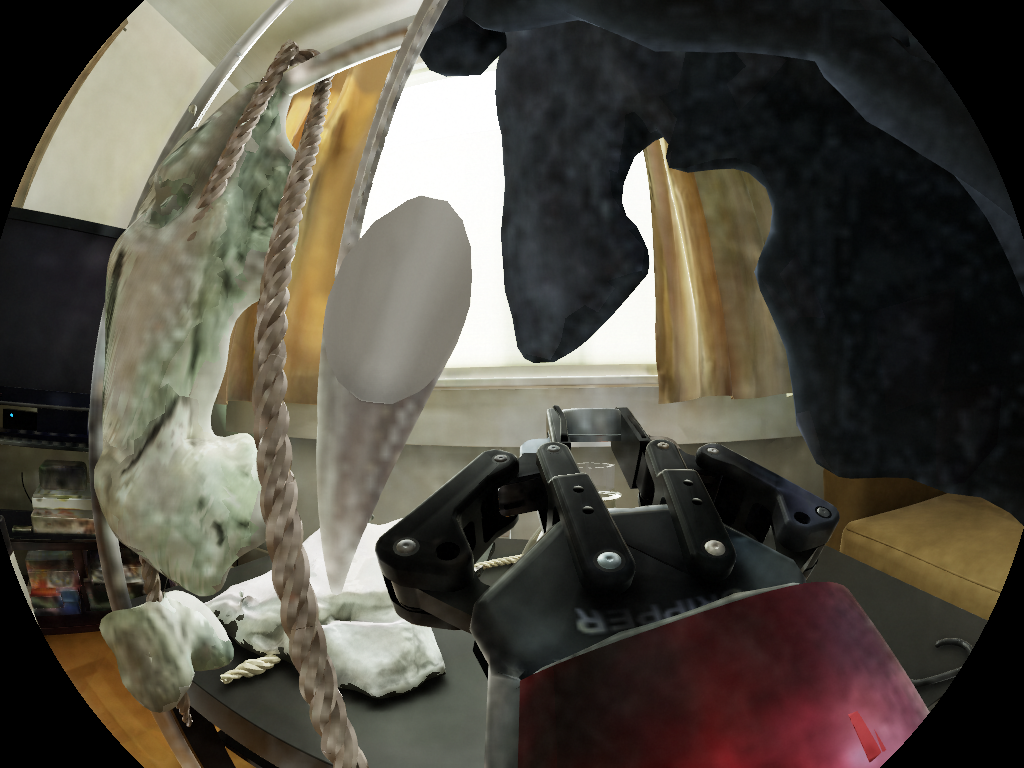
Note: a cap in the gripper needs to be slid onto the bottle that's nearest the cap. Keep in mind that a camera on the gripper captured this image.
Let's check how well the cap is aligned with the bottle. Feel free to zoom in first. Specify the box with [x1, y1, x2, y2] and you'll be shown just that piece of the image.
[550, 380, 670, 500]
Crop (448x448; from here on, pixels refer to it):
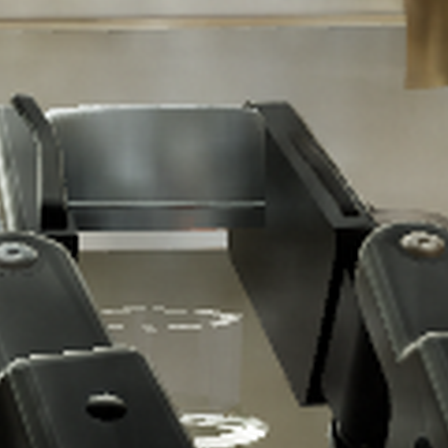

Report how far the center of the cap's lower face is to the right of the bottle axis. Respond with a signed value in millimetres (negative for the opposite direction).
0.4

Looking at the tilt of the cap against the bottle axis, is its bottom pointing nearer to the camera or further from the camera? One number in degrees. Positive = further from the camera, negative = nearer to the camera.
-0.8

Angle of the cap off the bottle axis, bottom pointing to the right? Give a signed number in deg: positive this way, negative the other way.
0.4

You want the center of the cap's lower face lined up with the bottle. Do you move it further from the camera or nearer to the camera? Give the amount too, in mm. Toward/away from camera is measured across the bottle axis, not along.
Can't tell exactly from this view: probably between 15.0 mm nearer and 3.0 mm further. I'd look again from closer, or from another side.

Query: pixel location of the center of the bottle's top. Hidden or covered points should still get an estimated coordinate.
x=145, y=318

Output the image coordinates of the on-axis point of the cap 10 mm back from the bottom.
x=149, y=145

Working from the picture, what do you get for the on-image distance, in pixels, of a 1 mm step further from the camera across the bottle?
0.9

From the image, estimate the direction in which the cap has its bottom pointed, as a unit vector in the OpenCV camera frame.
[0.00, 0.99, -0.13]

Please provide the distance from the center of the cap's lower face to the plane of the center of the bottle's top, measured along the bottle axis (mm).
10.8

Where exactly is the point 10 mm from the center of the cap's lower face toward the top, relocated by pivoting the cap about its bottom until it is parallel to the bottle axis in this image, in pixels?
x=149, y=145

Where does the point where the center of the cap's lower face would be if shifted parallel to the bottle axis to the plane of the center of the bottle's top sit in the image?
x=148, y=316

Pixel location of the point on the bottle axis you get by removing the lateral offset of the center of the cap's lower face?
x=146, y=228
